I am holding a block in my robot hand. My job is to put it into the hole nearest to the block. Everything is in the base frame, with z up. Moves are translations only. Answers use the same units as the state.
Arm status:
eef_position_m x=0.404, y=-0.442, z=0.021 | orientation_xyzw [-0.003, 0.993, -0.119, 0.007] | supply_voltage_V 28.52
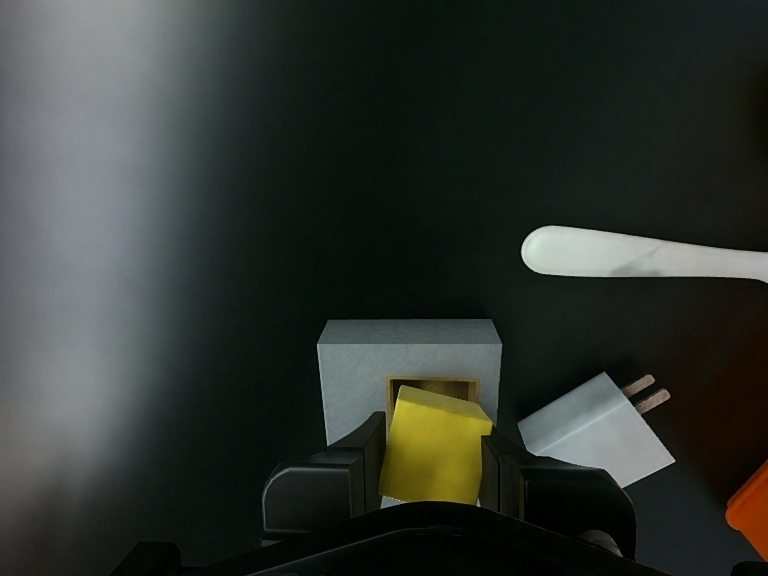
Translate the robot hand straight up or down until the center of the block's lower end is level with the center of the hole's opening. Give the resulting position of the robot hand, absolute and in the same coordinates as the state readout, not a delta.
x=0.404, y=-0.442, z=0.009

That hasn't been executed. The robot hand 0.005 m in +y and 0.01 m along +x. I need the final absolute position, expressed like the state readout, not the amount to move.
x=0.414, y=-0.437, z=0.021
